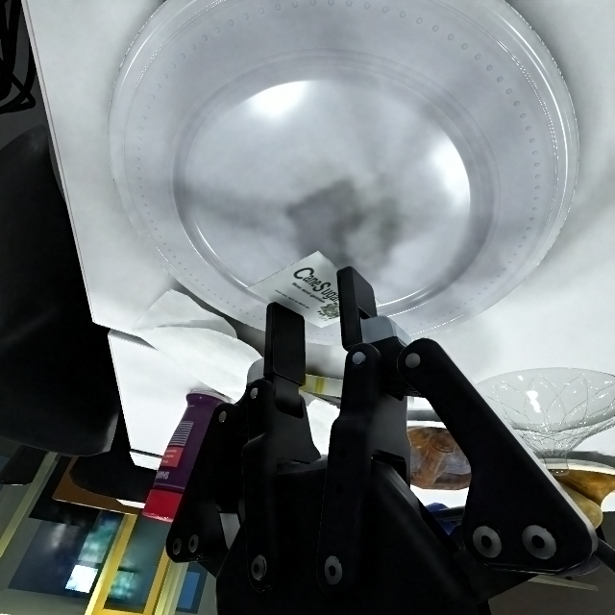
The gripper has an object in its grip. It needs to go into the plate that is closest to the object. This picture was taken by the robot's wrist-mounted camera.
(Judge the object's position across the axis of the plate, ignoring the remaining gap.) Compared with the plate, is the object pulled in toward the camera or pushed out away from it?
Pushed out
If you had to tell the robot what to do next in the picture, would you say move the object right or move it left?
I'd say move it left.
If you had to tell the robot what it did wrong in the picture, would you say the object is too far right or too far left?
I'd say it's too far right.
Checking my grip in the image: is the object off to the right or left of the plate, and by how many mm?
Right, 2.2 mm
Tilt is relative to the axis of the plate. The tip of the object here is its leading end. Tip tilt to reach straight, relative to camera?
5° away from the camera.
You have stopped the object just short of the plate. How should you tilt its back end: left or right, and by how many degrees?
Left, 14°
